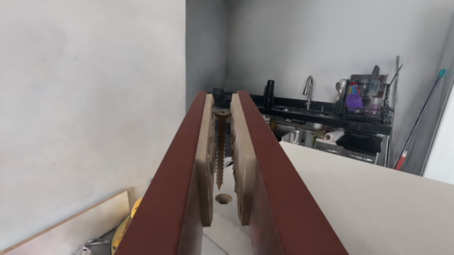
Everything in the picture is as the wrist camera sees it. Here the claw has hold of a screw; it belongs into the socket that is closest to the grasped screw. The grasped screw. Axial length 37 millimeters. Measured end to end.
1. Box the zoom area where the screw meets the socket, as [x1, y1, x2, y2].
[160, 120, 270, 230]
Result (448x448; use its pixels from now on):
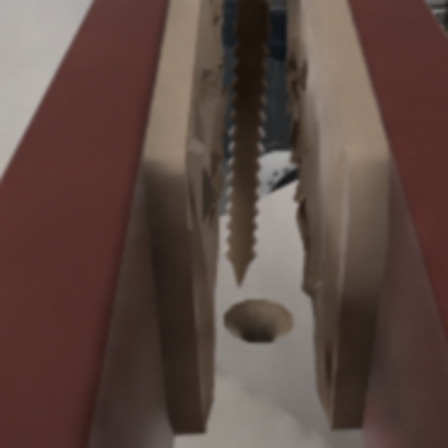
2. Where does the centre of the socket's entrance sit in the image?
[258, 320]
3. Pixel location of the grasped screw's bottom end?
[239, 289]
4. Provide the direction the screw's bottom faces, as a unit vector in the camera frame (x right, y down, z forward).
[-0.06, 0.94, 0.33]
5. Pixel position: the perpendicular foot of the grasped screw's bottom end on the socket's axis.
[260, 299]
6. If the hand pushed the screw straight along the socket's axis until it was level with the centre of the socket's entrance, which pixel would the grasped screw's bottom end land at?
[238, 309]
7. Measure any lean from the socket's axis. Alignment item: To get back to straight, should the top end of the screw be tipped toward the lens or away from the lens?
The top end should be tipped 6° away from the lens.
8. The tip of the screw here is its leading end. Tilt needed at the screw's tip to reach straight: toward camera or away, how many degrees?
Toward, 6°
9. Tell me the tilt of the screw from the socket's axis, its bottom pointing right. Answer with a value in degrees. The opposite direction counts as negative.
0
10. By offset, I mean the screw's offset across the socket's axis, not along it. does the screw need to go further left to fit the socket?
no
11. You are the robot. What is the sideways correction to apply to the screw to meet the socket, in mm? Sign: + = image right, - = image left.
+2.4 mm
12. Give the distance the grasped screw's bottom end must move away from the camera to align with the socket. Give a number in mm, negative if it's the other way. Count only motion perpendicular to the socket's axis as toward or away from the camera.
-1.7
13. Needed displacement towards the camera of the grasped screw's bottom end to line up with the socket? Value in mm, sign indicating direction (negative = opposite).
1.7
